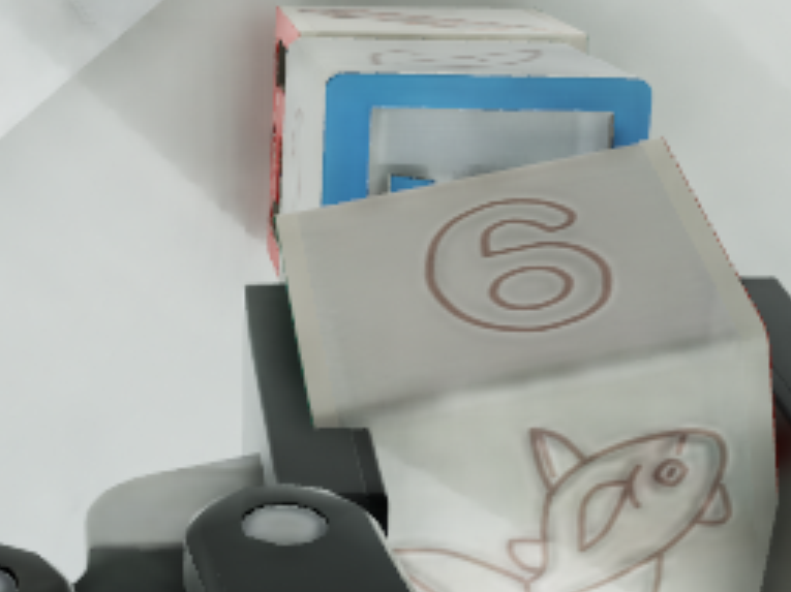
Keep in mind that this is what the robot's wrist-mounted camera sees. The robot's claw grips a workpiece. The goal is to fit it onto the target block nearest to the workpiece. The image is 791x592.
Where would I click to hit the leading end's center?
(487, 333)
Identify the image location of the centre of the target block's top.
(481, 234)
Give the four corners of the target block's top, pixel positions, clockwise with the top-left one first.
(325, 71), (657, 77), (630, 390), (310, 386)
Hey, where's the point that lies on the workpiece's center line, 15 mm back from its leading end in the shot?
(522, 436)
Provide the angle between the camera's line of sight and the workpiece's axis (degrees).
32.8
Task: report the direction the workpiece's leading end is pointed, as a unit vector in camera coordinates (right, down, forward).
[-0.02, -0.53, 0.85]
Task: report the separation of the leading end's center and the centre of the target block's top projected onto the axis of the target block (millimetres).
26.5
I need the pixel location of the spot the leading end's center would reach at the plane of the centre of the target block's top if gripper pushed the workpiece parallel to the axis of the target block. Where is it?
(432, 263)
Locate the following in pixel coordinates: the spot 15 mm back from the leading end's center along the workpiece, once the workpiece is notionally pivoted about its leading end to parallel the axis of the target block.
(526, 382)
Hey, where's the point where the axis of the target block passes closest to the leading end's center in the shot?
(543, 300)
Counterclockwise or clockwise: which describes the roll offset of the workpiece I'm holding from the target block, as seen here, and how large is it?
Counterclockwise, 13.8°.
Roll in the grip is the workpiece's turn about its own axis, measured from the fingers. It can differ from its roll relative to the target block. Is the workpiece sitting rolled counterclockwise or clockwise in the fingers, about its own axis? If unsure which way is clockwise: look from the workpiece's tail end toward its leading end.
Counterclockwise
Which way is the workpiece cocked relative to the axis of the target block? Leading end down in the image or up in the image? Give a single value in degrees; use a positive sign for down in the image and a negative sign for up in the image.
-16.8
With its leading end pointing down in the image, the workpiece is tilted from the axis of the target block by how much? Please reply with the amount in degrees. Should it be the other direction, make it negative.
-16.8
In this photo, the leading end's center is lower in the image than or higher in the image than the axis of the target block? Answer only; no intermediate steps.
Lower
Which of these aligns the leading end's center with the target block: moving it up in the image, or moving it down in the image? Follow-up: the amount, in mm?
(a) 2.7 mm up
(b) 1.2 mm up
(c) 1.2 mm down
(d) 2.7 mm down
a
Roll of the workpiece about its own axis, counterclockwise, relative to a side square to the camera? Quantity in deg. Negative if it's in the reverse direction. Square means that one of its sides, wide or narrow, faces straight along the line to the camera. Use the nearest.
-8.7
